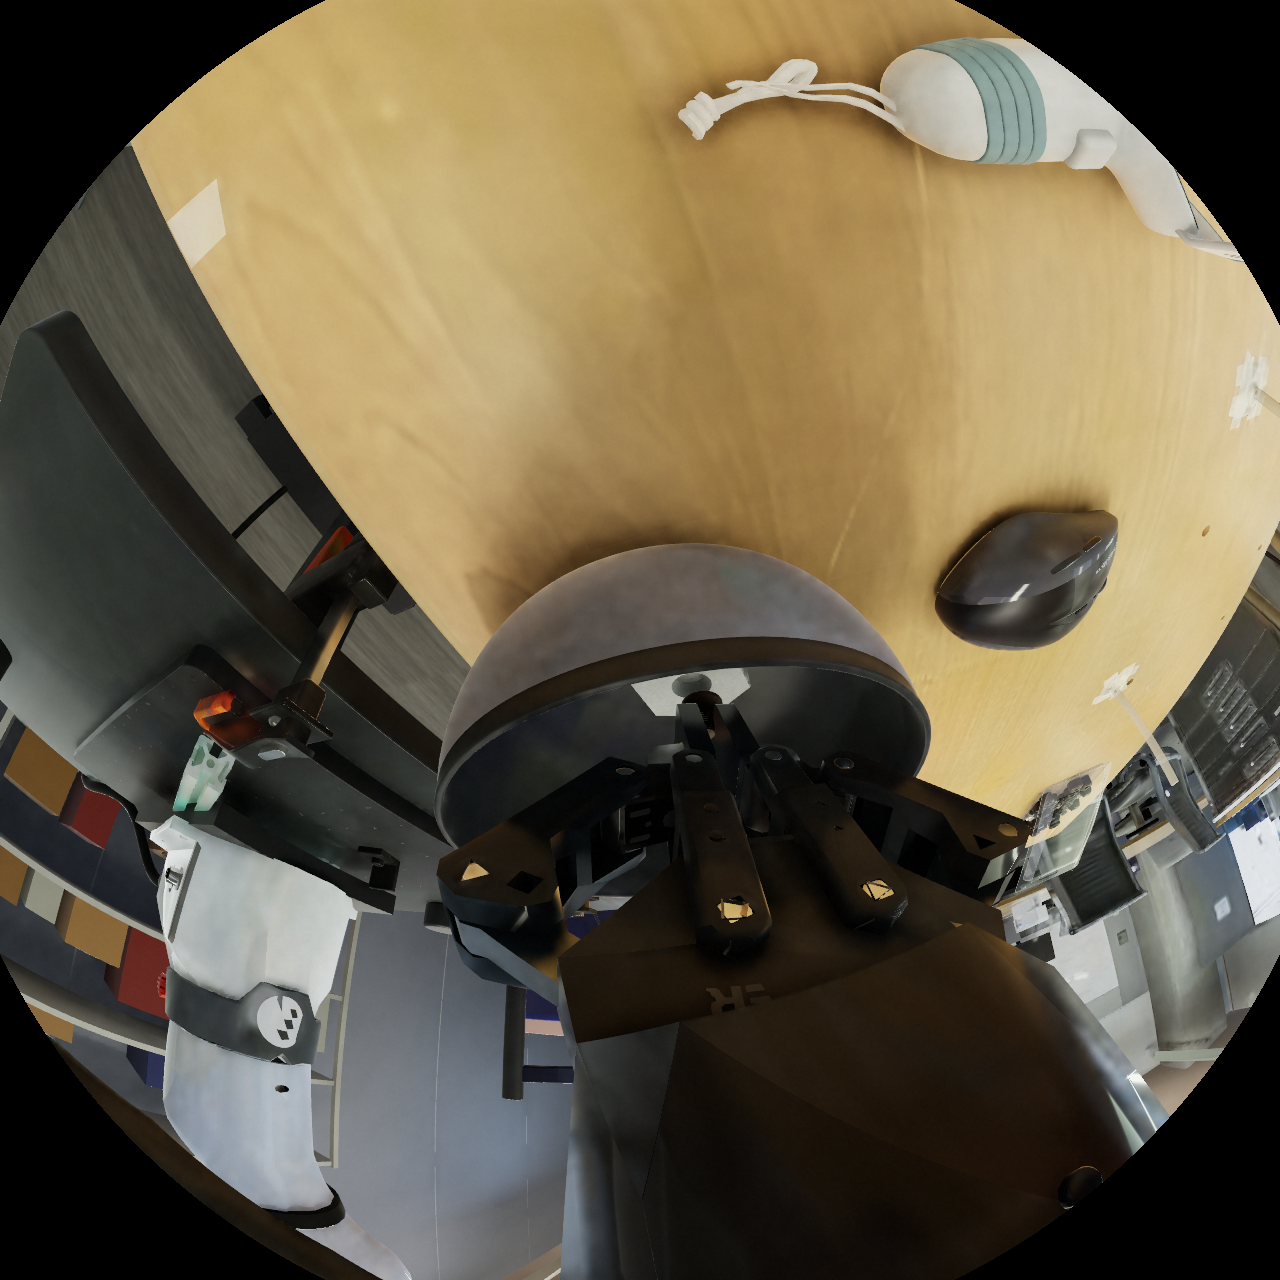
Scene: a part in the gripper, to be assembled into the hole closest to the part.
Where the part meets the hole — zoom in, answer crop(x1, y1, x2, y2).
crop(620, 600, 750, 730)
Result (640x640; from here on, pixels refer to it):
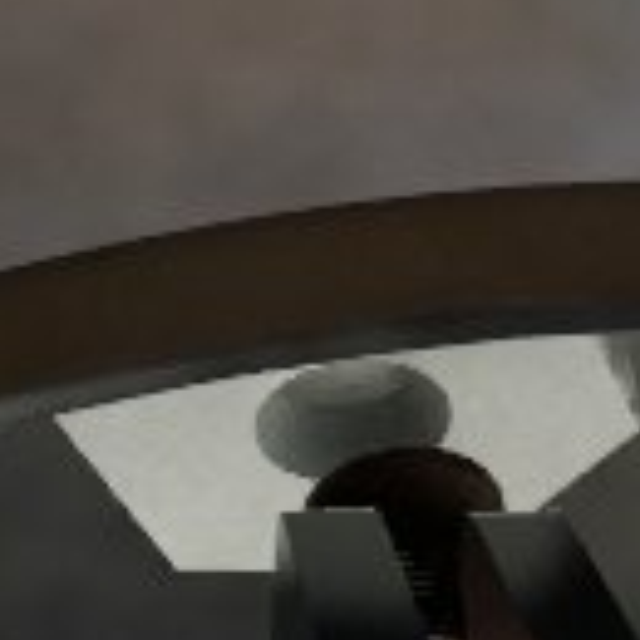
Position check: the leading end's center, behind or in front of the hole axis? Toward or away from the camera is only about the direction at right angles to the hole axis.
In front
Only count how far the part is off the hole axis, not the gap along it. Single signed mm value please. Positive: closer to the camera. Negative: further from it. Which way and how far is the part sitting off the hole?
8.5
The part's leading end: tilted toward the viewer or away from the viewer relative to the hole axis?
Away
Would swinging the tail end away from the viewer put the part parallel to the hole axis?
Yes
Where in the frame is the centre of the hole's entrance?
(352, 423)
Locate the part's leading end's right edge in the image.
(503, 497)
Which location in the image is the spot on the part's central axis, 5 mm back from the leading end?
(408, 564)
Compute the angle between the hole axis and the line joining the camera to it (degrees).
52
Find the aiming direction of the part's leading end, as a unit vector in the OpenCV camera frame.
[-0.02, -0.67, 0.74]
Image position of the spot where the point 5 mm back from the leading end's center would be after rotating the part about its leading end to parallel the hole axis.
(407, 567)
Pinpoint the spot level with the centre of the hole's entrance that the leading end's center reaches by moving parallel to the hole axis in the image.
(380, 351)
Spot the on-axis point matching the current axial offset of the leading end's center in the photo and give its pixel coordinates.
(370, 580)
